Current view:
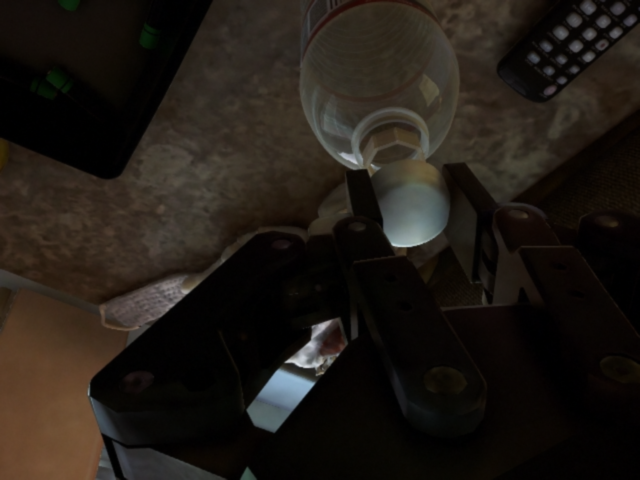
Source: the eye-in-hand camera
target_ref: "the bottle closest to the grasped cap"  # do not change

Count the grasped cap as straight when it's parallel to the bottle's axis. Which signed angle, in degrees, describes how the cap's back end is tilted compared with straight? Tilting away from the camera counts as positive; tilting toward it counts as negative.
-7.1°
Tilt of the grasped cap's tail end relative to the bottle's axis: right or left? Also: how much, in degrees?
Right, 2.9°
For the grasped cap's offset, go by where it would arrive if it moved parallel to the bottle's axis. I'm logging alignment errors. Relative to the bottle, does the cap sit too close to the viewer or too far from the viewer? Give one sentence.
It sits too close to the viewer.
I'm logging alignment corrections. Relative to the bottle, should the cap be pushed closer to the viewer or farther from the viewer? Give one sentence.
It should be pushed farther from the viewer.
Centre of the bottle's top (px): [395, 166]
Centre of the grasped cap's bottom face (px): [404, 195]
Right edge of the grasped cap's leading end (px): [445, 185]
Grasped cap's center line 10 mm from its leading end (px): [409, 214]
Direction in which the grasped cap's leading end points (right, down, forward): [-0.05, -0.61, 0.79]
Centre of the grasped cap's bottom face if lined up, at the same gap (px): [402, 200]
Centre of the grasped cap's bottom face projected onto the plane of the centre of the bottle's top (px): [396, 162]
